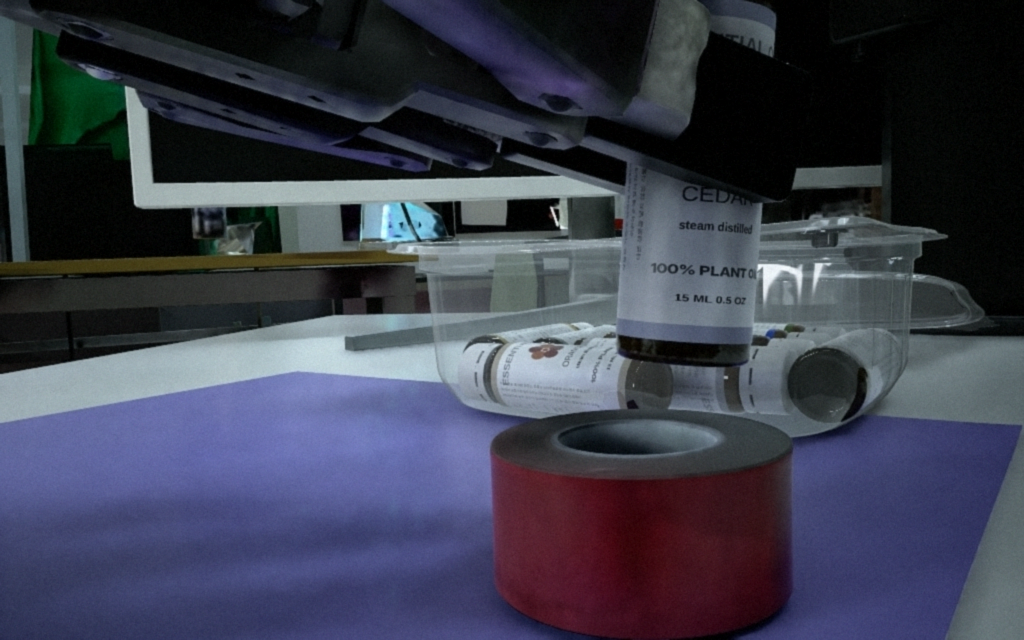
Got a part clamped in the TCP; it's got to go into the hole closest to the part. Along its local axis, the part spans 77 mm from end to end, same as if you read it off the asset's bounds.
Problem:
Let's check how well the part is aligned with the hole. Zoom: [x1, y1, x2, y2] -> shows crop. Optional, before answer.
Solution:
[440, 60, 930, 550]
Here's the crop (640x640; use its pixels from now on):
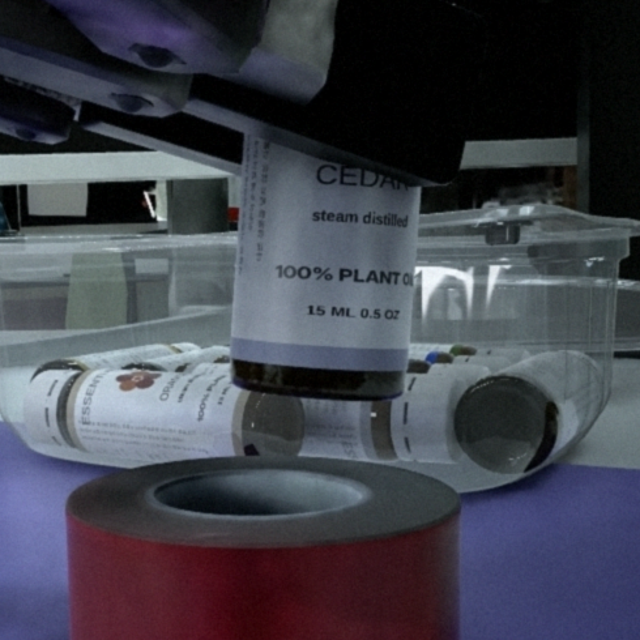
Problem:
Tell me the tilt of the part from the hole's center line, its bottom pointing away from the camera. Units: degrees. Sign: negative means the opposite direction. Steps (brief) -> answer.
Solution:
If it were straight, the part would be seen about 82° from end-on
It's seen about 85° from end-on
Its upper end leans 85 - 82 = 3° farther from the camera, so its bottom points closer to the camera
Answer: -3
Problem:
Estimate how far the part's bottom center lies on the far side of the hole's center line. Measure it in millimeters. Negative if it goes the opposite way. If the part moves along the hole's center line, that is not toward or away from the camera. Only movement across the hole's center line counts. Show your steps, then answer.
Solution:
Bottom at x=315, y=392, hole at x=256, y=492
Gap along the axis ≈ 12.6 mm
Pushed straight in, it lands at x=316, y=484
Its miss has a component of 8.3 px farther from the camera
Scale that way ≈ 1.63 px/mm
Offset = 8.3 / 1.63 = 5.1 mm
Answer: 5.1
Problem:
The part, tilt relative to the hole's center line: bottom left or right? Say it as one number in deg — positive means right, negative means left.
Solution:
-5
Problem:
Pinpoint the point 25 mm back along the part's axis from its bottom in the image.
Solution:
x=328, y=206
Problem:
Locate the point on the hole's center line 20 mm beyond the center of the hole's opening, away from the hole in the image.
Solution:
x=253, y=342
